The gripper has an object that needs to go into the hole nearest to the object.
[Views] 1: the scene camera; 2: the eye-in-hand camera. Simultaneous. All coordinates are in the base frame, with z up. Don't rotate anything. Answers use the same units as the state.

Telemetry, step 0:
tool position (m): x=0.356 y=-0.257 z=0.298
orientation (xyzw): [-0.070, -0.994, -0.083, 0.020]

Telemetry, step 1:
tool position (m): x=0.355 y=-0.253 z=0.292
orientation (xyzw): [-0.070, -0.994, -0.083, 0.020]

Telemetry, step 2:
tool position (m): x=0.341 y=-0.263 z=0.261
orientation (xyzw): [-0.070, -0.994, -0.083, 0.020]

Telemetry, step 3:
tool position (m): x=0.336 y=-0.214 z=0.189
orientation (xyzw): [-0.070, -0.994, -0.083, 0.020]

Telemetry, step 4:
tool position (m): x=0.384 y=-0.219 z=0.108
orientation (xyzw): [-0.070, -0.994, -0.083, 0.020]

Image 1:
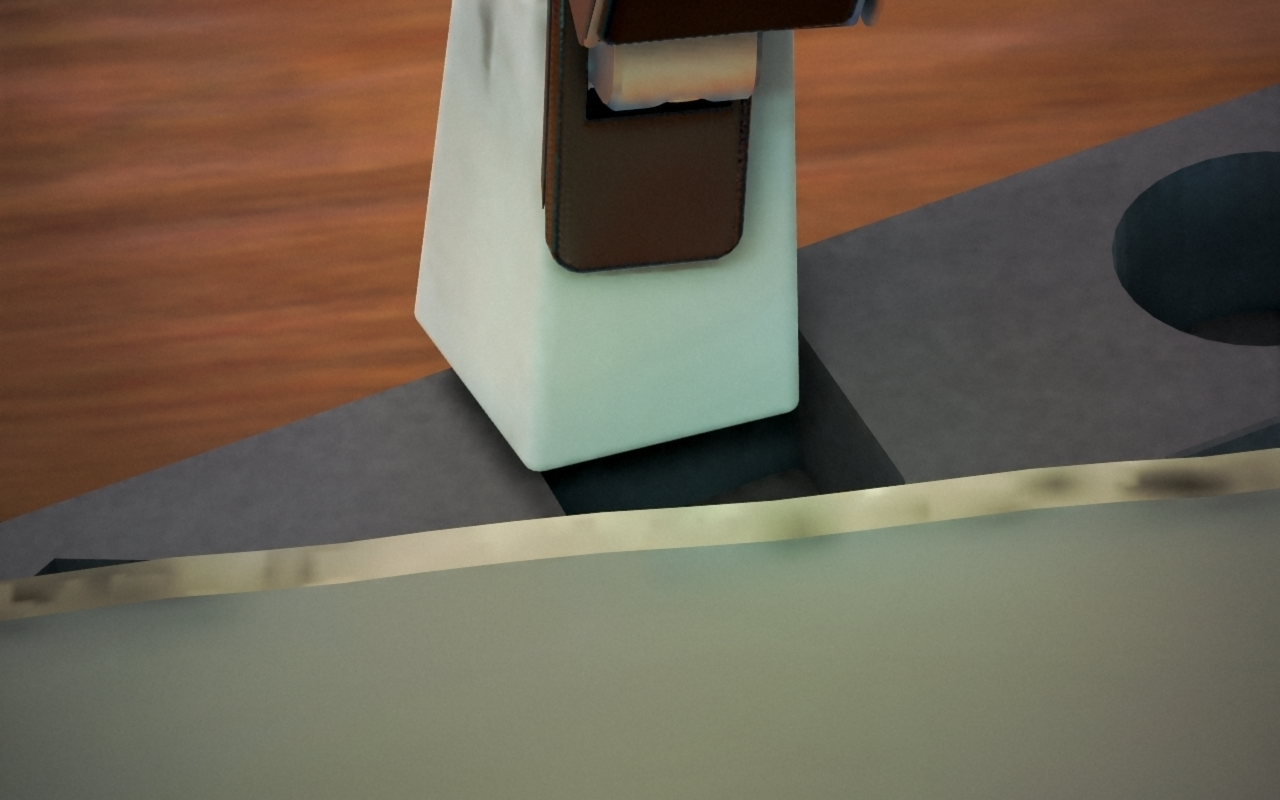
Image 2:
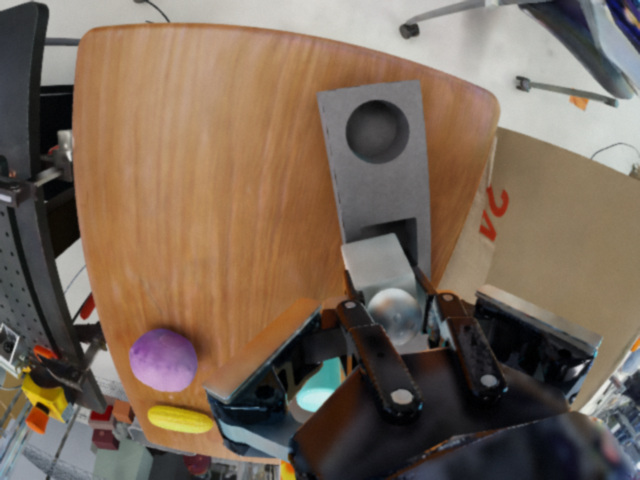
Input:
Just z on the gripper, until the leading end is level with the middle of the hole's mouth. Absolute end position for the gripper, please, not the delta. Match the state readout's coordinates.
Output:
x=0.384 y=-0.219 z=0.103

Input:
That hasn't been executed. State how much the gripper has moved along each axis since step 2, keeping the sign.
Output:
x=0.043 y=0.044 z=-0.153

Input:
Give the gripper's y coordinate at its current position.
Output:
-0.219 m
